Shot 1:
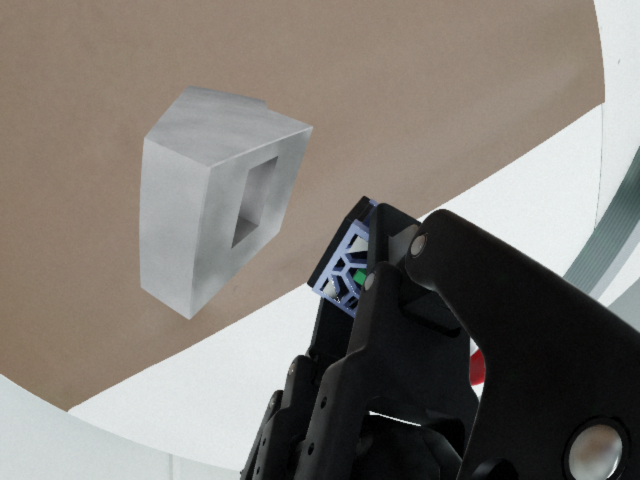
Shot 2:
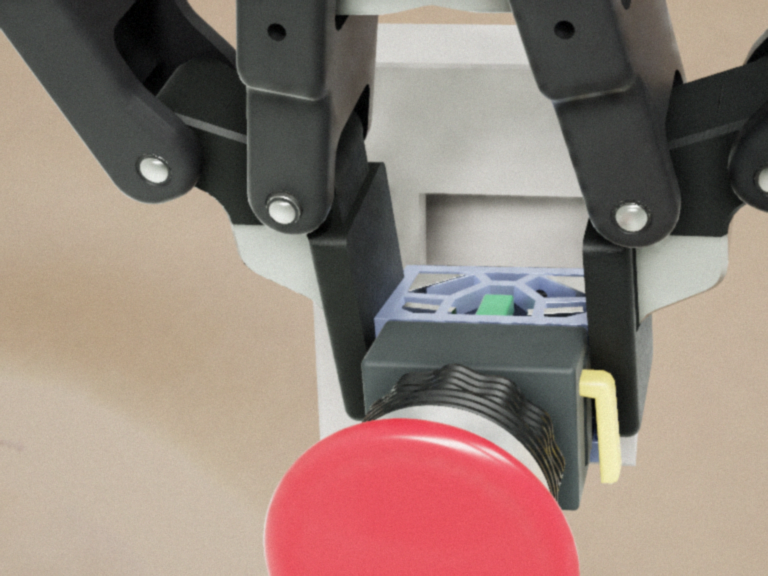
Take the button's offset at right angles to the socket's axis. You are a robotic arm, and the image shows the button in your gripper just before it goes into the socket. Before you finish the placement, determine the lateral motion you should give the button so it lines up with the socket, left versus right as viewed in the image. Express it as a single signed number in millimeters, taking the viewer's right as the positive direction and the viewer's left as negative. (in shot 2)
-1.9 mm
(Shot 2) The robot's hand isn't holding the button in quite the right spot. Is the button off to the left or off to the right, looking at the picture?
It's off to the right.
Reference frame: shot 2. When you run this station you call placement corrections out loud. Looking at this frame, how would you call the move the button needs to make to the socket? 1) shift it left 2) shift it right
1
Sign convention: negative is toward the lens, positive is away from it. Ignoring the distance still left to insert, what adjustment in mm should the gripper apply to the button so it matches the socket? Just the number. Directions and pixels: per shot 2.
3.6
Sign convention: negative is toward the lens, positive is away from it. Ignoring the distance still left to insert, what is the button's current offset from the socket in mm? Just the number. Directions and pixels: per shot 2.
-3.6
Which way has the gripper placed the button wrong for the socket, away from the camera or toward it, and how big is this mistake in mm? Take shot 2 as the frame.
Toward the camera, 3.6 mm.
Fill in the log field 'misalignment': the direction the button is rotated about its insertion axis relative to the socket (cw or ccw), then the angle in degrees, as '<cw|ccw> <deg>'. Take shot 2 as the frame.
ccw 4
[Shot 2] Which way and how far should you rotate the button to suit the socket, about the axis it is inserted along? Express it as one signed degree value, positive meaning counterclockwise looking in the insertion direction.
-4°
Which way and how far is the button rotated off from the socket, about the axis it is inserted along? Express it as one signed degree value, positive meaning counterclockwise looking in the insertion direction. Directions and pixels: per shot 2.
+4°
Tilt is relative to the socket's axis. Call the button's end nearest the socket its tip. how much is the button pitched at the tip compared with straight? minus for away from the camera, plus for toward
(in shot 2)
-3°
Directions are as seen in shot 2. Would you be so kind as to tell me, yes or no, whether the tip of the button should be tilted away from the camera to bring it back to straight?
No
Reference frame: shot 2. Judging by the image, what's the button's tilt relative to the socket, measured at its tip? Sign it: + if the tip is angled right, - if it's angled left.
7°
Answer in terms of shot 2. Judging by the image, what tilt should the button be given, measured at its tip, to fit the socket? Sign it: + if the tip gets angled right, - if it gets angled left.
-7°
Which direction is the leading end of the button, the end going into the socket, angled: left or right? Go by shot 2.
right
